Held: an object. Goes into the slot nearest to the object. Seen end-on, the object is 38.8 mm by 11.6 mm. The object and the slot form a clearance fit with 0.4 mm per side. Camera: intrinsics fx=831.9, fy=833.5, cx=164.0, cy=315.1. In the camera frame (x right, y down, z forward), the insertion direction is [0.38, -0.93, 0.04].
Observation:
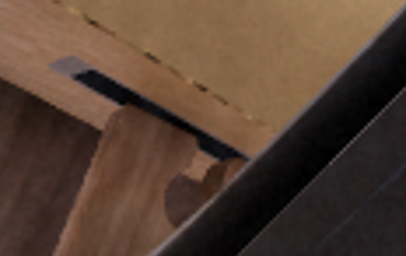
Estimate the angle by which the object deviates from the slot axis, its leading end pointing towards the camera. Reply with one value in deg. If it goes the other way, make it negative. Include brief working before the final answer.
If it were straight, the object would be seen about 76° from end-on
It's seen about 75° from end-on
Its rear end leans 76 - 75 = 1° towards the camera, so its leading end points away from the camera
Final answer: -1
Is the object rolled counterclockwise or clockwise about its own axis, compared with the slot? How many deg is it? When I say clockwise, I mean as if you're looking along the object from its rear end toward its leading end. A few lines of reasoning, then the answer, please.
Across its leading end, its midline runs from [119, 105] to [286, 190]
Matched to the slot, that would run from [124, 103] to [279, 191]
So it's rolled about 8° counterclockwise
Final answer: 8° counterclockwise
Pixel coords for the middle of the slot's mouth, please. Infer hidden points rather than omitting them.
[167, 121]
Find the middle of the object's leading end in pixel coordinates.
[206, 150]
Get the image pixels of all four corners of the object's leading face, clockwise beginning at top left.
[110, 110], [128, 100], [300, 188], [273, 192]
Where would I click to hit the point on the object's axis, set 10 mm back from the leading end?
[188, 196]
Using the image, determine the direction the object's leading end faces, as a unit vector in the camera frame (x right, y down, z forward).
[0.36, -0.93, 0.07]
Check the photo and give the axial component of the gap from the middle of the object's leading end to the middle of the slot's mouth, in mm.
2.1
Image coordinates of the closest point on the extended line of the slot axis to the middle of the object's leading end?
[163, 131]
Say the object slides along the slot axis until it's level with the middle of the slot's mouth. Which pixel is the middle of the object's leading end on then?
[210, 140]
